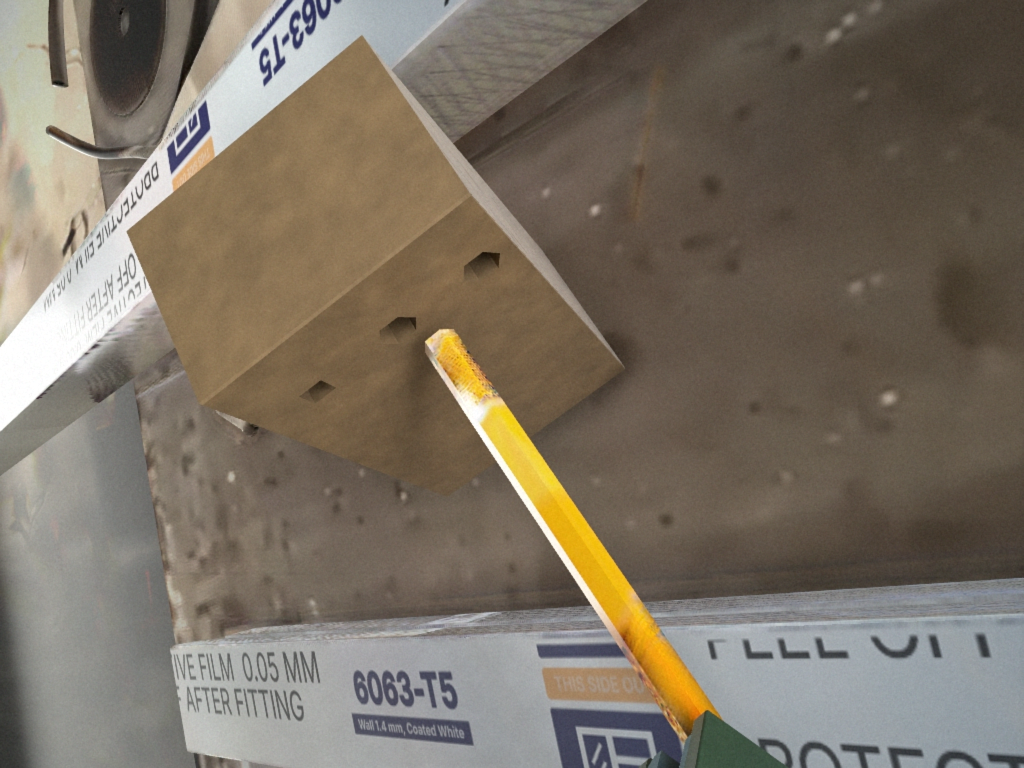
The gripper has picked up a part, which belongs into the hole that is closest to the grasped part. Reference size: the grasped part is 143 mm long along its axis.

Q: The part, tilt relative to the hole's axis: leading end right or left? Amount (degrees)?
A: Left, 3°
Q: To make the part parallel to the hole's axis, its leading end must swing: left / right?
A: Right
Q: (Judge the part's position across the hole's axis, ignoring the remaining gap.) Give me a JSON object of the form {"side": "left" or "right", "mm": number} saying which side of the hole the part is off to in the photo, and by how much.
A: {"side": "right", "mm": 7}
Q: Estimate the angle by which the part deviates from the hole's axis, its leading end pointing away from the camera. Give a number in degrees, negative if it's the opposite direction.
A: +1
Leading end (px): (439, 340)
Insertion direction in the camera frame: [-0.48, -0.76, 0.43]
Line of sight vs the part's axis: 59°
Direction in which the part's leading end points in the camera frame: [-0.51, -0.73, 0.44]
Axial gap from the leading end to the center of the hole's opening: 7 mm
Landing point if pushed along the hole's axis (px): (425, 317)
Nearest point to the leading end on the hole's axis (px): (412, 354)
